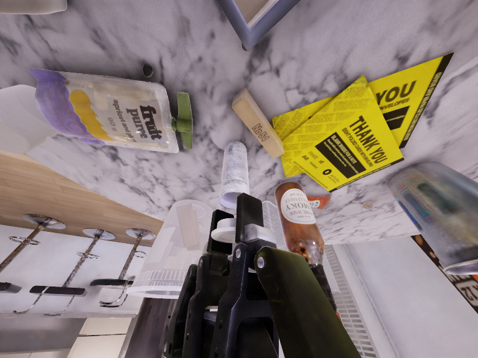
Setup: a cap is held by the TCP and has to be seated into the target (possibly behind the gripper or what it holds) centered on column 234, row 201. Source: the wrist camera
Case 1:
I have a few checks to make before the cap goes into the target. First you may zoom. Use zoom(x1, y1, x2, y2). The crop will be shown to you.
zoom(180, 170, 280, 270)
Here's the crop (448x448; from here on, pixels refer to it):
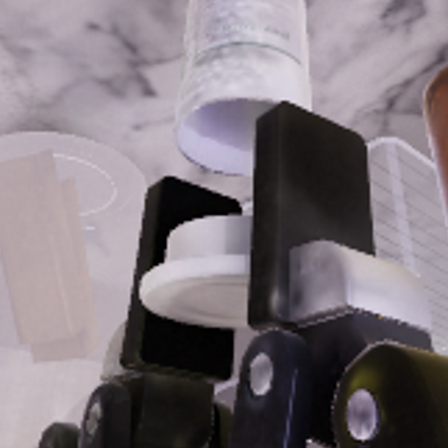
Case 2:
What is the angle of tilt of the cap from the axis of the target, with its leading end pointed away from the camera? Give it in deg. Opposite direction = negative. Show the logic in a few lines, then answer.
Leading end at [241, 243]
10 mm back along its center line: [239, 299]
If it were straight, that would be at [239, 297]
The difference has a component of 2.4 px away from the camera
At about 2.26 px/mm, that's 2.4 / 2.26 = 1.1 mm
Its tail end leans asin(1.1 / 10) = 6° that way, so its leading end points toward the camera
Final answer: -6
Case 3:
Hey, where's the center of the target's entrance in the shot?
[243, 138]
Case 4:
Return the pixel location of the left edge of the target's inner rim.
[177, 137]
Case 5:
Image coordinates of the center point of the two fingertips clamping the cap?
[247, 158]
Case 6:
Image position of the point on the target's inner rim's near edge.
[244, 97]
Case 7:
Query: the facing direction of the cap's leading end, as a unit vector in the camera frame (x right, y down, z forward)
[0.01, -0.80, 0.61]
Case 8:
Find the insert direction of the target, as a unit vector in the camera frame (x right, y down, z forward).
[0.00, -0.73, 0.69]
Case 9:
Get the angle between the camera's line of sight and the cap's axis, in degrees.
70 deg
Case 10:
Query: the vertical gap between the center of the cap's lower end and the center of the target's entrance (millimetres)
23.9 mm
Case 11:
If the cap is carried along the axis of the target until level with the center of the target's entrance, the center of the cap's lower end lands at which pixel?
[243, 137]
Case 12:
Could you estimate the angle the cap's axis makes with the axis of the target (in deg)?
6 deg
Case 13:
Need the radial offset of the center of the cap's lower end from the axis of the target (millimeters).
0.6 mm
